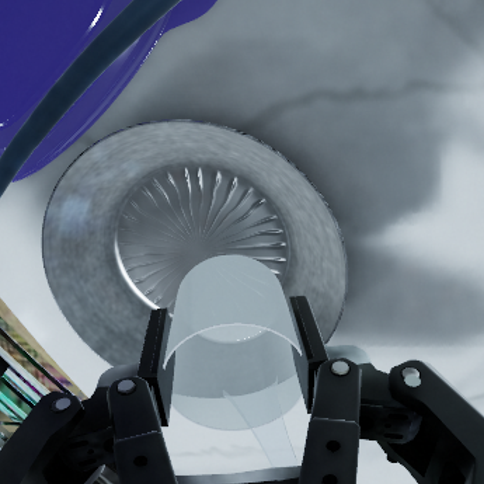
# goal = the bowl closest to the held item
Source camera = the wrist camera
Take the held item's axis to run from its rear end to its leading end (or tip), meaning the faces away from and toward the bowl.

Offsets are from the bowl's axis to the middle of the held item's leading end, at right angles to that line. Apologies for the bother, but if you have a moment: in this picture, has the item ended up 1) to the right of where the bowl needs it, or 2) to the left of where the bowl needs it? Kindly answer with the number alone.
1

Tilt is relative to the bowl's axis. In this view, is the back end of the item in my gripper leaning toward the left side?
No

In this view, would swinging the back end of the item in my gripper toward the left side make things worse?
No

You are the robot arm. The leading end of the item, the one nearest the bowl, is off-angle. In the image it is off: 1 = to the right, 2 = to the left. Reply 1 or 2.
2

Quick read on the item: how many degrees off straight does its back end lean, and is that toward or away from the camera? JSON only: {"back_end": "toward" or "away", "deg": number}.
{"back_end": "toward", "deg": 3.9}
